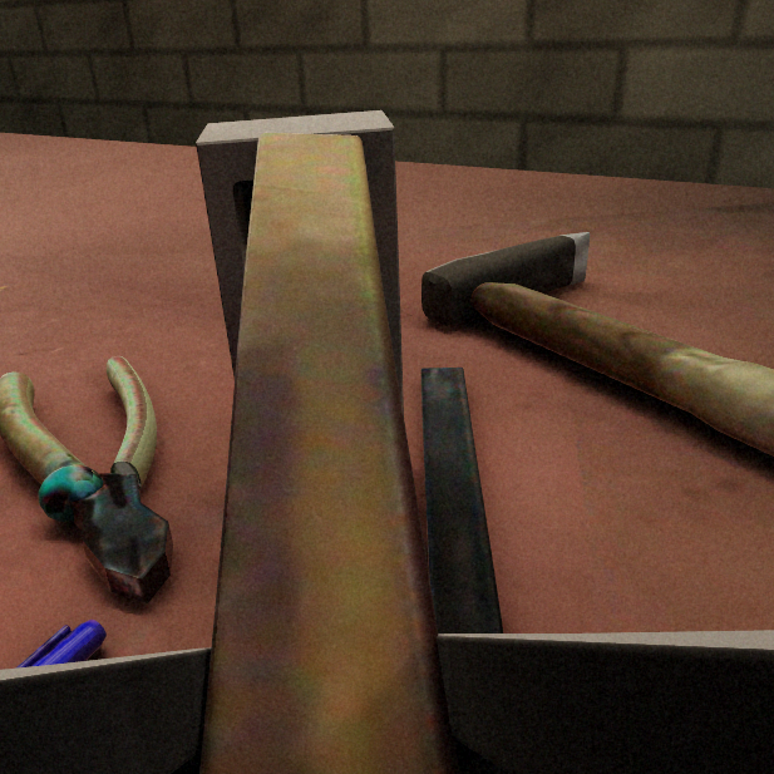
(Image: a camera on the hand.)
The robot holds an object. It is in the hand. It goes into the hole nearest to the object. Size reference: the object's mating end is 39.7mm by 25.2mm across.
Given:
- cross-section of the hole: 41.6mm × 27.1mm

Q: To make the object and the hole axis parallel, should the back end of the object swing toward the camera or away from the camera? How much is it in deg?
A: 13° toward

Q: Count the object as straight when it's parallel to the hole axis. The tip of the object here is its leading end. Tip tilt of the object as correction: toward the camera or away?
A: As correction, the tip should be tilted 13° away from the camera.

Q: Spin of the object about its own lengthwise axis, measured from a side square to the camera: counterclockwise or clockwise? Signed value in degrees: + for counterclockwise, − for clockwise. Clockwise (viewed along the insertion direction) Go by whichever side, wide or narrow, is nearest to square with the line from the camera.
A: -2

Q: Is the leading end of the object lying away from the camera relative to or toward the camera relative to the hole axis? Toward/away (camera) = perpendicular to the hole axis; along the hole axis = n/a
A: toward

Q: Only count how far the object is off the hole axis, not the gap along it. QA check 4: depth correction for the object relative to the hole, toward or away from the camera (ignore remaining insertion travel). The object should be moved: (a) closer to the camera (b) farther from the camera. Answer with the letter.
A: b

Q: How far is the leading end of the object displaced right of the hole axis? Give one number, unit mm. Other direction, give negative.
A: 6.0

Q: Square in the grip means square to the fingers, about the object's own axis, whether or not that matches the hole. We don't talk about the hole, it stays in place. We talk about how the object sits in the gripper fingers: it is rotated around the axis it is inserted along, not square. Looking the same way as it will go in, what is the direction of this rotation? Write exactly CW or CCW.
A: CW

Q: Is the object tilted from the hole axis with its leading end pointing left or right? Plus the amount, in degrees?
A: 1° right

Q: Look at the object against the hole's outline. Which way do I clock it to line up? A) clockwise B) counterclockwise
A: B

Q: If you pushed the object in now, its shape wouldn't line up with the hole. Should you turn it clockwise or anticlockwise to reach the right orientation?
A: Turn it anticlockwise.

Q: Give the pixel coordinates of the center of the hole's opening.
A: (288, 251)

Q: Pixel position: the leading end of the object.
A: (309, 207)

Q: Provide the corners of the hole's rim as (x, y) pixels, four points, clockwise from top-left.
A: (231, 181), (329, 173), (340, 313), (251, 321)

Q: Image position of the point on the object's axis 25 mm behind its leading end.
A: (310, 258)

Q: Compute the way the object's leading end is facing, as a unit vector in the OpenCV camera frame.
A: [-0.06, -0.68, 0.73]

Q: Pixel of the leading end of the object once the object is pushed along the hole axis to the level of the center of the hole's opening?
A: (308, 190)

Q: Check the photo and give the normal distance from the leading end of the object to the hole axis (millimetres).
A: 18.3
